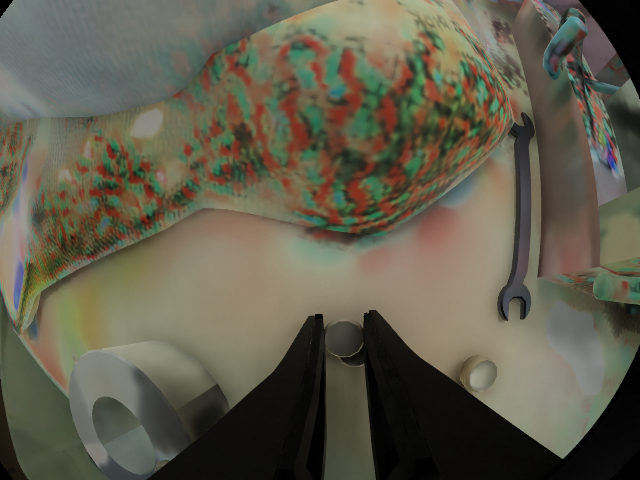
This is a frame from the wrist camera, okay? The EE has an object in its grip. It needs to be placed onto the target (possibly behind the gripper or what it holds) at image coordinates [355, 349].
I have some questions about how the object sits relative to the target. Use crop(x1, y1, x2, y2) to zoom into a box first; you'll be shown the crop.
crop(290, 270, 420, 400)
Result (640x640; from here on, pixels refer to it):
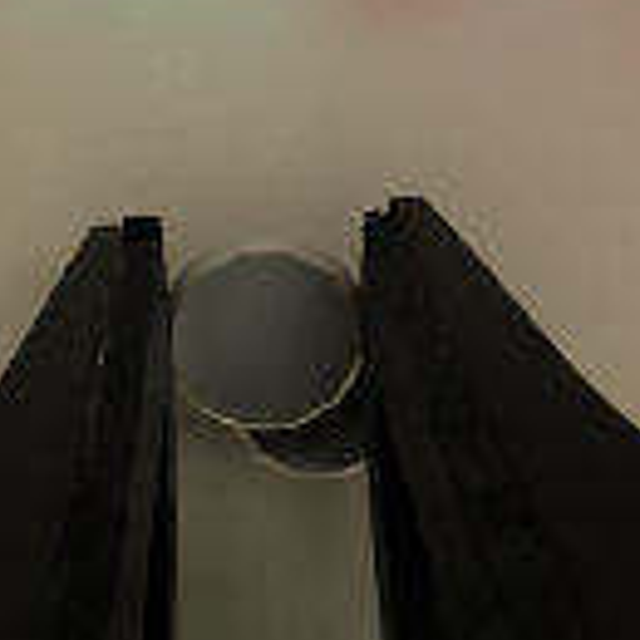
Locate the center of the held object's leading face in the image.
(264, 324)
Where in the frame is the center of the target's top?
(321, 393)
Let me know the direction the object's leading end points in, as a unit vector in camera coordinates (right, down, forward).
[0.06, 0.07, 1.00]
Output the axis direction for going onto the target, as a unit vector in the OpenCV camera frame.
[0.07, 0.21, 0.98]
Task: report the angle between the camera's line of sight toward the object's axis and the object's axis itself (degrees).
16°
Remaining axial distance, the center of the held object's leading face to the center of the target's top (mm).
Can't tell exactly when looking along the axis: about 0 to 12 mm. A side view would settle it.
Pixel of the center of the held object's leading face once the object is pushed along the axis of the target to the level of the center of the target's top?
(262, 313)
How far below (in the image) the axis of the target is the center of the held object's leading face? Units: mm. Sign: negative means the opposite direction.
-7.0
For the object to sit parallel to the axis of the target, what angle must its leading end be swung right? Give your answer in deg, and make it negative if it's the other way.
1
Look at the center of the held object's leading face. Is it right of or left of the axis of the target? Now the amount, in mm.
left, 5.0 mm
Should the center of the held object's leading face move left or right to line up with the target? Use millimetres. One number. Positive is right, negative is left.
5.0
